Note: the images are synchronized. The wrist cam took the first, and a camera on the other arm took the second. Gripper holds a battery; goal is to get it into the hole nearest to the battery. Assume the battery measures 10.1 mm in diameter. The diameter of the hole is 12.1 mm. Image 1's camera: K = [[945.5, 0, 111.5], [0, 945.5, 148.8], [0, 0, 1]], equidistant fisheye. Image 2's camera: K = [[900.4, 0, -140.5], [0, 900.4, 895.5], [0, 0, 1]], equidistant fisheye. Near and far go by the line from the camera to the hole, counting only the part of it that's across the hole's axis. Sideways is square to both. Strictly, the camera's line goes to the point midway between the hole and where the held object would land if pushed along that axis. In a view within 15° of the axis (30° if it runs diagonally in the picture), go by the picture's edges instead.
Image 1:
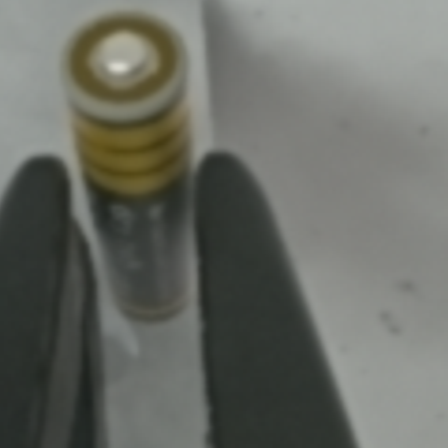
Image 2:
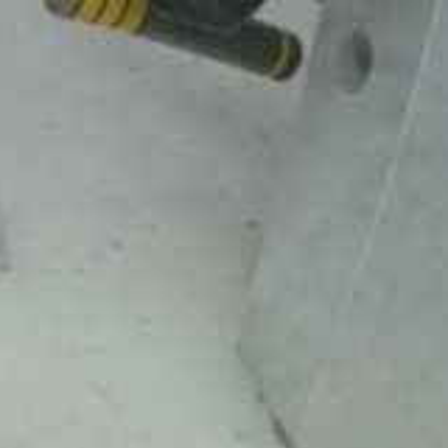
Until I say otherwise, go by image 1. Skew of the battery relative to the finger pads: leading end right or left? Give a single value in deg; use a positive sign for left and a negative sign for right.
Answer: +2
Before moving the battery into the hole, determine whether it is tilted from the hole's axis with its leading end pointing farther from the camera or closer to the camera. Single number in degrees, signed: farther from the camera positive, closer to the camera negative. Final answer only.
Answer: +11
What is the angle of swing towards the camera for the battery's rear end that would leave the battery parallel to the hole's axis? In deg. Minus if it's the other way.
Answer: -11
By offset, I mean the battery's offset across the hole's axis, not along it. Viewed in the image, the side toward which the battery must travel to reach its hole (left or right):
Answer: Left
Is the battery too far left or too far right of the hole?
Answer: right
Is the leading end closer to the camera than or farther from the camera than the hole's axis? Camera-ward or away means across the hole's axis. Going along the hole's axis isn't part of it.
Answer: farther
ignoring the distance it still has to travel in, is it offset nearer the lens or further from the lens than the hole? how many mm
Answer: further from the lens, 5 mm
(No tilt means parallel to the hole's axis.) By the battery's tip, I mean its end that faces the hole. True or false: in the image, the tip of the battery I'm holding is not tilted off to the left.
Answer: True
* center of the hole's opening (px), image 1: (86, 343)
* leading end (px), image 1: (152, 286)
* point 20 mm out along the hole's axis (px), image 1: (109, 252)
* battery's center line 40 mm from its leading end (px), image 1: (126, 78)
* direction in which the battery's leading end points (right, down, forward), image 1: [0.09, 0.53, 0.84]
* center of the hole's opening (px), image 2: (354, 62)
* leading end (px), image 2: (287, 58)
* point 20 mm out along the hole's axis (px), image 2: (241, 31)
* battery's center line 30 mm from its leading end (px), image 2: (133, 7)
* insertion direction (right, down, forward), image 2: [1.00, -0.01, 0.00]
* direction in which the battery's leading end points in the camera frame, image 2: [0.96, -0.15, 0.22]
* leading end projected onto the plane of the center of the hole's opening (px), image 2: (333, 71)
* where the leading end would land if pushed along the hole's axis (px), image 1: (140, 322)
